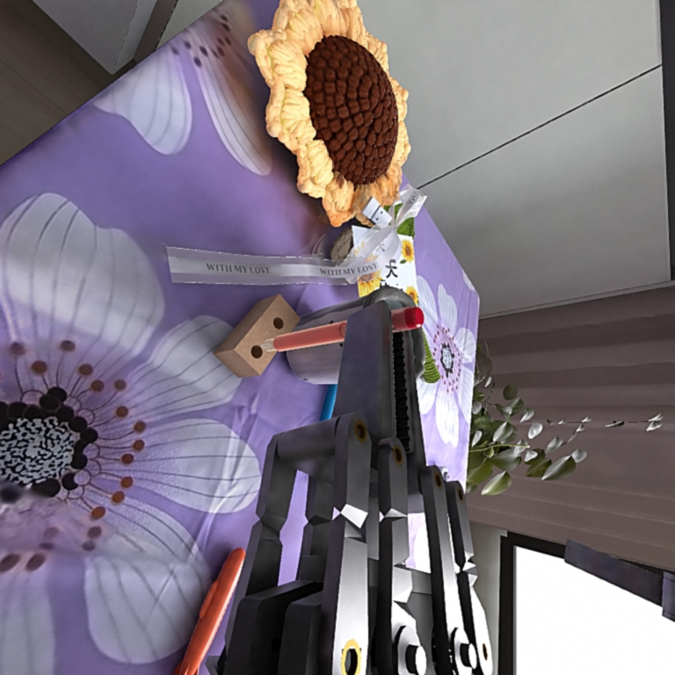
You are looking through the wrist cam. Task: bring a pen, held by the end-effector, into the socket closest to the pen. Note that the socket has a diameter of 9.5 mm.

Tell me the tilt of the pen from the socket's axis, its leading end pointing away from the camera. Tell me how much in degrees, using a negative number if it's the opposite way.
0
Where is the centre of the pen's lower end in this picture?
(261,346)
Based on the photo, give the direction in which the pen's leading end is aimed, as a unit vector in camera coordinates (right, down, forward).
[-0.73, 0.13, 0.67]
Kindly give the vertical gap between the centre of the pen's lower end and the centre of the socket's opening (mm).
4.5 mm
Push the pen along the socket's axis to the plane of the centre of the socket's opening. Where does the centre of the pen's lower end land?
(258,347)
